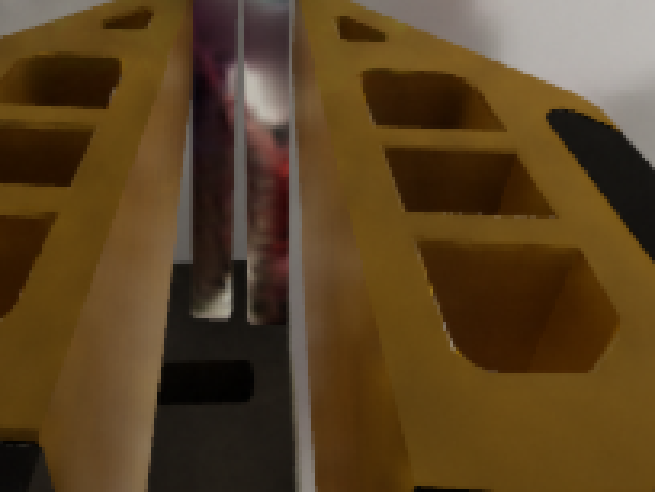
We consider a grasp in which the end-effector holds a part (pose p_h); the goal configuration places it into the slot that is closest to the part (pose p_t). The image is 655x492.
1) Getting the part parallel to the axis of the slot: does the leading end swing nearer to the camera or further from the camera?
Nearer
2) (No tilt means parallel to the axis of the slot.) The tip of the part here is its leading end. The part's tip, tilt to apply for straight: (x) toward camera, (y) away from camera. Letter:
x
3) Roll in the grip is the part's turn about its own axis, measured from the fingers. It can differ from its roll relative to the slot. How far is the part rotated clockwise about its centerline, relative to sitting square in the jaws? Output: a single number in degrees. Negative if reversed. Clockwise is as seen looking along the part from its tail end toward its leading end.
0
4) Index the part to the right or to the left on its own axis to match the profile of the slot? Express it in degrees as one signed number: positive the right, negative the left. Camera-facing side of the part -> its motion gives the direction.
0
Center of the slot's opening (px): (192, 382)
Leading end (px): (240, 314)
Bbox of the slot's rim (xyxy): [130, 360, 253, 405]
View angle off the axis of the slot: 45°
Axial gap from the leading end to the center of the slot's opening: 11.2 mm
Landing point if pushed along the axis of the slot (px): (245, 379)
